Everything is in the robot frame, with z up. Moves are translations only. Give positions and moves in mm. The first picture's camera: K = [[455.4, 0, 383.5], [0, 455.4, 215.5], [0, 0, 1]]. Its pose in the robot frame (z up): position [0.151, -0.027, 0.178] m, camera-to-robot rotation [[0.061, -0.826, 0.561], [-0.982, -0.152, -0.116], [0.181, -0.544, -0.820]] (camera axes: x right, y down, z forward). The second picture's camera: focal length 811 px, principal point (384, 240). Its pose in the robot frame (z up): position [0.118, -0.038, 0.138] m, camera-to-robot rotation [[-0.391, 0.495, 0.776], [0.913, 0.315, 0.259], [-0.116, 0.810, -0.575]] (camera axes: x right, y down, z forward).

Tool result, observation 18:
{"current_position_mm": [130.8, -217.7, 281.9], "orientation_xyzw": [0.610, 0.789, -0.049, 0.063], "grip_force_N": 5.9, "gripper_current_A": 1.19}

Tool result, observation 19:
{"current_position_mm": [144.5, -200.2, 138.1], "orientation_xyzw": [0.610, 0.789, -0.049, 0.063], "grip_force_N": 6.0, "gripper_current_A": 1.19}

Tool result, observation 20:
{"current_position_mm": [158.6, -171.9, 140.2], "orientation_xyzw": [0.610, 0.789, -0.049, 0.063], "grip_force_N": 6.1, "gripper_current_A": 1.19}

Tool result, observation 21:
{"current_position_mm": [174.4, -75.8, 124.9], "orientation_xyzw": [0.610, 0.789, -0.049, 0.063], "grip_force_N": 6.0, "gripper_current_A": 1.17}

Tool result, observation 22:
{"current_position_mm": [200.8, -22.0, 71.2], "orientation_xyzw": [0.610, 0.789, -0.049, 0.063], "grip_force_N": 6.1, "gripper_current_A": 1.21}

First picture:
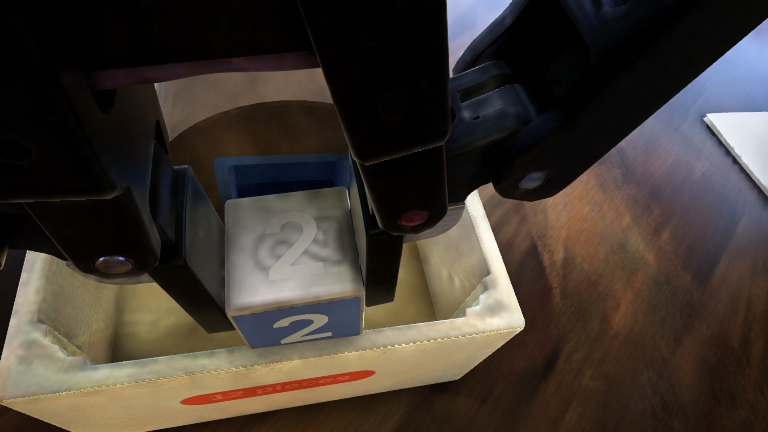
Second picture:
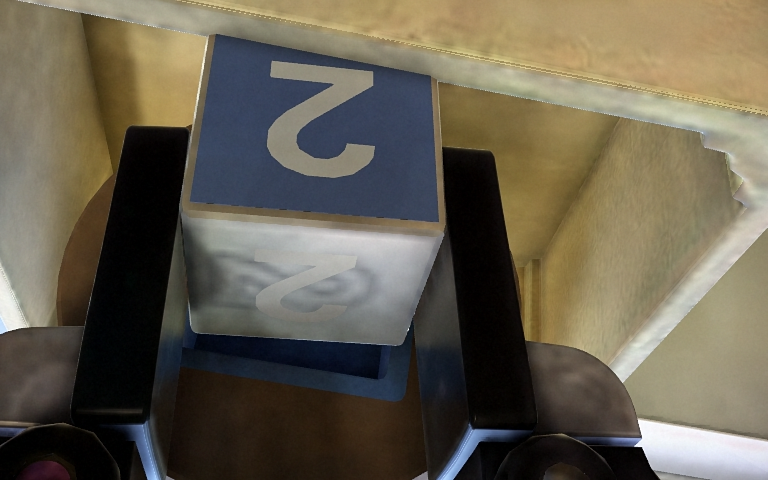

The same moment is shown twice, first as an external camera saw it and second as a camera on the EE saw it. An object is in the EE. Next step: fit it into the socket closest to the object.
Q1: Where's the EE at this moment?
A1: [200.8, -22.0, 71.2]

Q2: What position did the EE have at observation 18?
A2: [130.8, -217.7, 281.9]

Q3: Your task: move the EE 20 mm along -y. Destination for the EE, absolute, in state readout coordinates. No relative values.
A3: [200.8, -42.0, 71.2]
